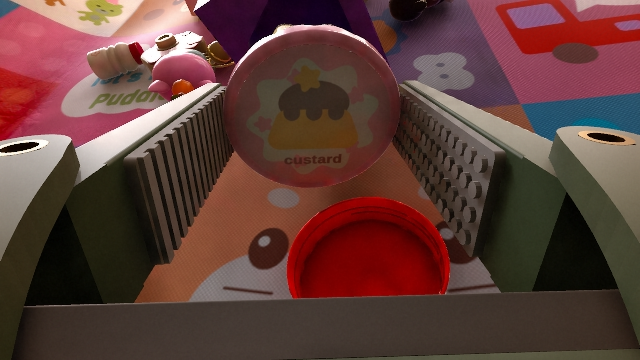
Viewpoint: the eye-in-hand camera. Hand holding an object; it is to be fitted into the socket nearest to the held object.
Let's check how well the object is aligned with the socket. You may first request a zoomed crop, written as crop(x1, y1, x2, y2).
crop(200, 0, 430, 230)
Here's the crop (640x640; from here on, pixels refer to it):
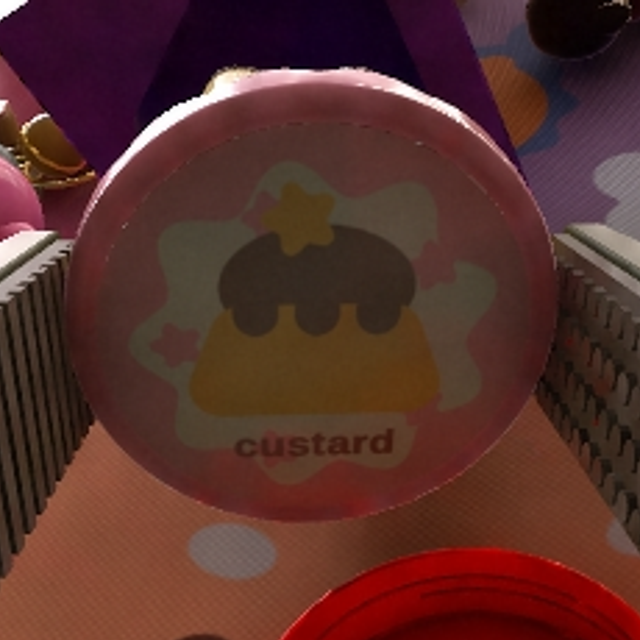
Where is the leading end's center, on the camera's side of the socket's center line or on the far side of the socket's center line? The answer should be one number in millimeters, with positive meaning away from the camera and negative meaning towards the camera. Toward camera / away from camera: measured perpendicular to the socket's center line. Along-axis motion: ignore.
-1
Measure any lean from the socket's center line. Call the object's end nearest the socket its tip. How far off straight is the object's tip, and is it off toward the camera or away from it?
8°, away from the camera
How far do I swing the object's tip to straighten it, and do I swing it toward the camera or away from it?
8°, toward the camera
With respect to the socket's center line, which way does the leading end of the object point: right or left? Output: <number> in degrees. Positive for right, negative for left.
-1
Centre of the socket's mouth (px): (288, 126)
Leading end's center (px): (295, 196)
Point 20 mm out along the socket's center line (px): (294, 188)
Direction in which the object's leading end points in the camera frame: [-0.09, -0.65, 0.76]
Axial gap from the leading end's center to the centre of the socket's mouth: 23 mm
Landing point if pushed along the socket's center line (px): (287, 122)
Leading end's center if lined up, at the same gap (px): (295, 200)
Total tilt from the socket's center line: 8 deg
